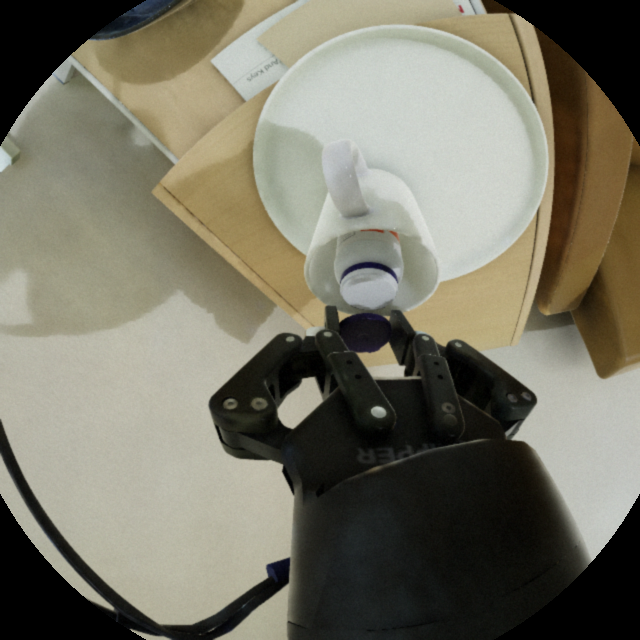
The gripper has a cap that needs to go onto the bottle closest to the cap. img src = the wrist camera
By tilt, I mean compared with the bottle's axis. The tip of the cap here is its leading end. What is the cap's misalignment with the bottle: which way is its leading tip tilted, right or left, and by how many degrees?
Left, 7 degrees

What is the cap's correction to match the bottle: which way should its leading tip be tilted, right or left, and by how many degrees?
Right, 7 degrees

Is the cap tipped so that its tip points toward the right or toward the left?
Its tip points toward the left.

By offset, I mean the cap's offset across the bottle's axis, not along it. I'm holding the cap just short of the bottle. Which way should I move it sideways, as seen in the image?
Right.

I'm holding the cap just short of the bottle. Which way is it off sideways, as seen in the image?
Left.

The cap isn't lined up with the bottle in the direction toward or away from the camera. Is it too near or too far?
Too far

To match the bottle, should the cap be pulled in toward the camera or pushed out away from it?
Pulled in

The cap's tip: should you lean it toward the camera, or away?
toward

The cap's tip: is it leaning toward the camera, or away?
away
